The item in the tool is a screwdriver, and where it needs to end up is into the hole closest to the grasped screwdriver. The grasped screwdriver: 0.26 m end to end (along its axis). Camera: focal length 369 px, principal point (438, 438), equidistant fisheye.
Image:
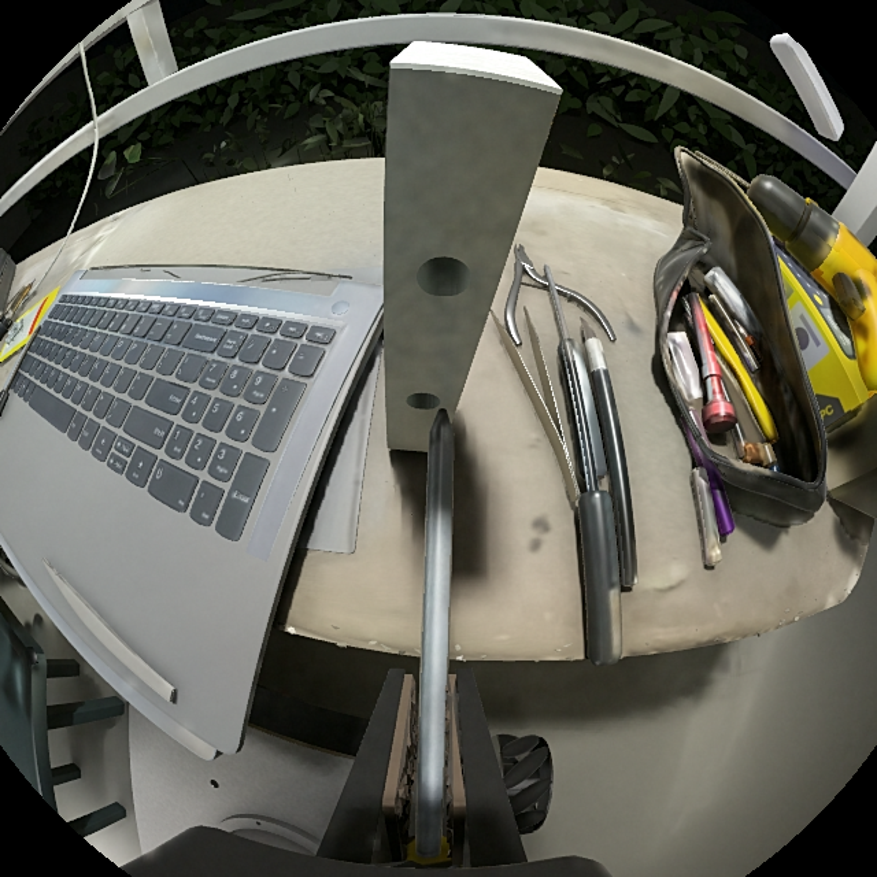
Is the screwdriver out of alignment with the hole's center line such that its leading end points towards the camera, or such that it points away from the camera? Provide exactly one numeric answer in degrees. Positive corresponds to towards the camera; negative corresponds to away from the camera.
0
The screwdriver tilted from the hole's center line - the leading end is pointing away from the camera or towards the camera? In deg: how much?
0°
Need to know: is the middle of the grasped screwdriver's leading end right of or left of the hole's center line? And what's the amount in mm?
6 mm right
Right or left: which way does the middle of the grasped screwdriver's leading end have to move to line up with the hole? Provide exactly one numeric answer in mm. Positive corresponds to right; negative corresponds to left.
-6
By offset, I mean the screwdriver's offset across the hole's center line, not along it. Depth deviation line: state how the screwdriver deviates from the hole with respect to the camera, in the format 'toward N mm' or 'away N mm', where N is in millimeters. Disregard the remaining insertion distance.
away 2 mm
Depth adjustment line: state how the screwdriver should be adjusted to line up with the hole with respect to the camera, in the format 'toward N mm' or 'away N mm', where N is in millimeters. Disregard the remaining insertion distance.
toward 2 mm
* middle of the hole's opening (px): (423, 401)
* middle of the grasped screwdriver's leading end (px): (442, 407)
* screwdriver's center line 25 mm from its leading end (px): (440, 483)
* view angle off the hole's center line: 61°
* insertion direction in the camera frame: [0.04, -0.92, 0.39]
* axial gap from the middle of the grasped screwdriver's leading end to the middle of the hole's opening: 1 mm
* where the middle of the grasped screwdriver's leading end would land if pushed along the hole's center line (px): (442, 405)
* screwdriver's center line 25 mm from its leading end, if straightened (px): (439, 483)
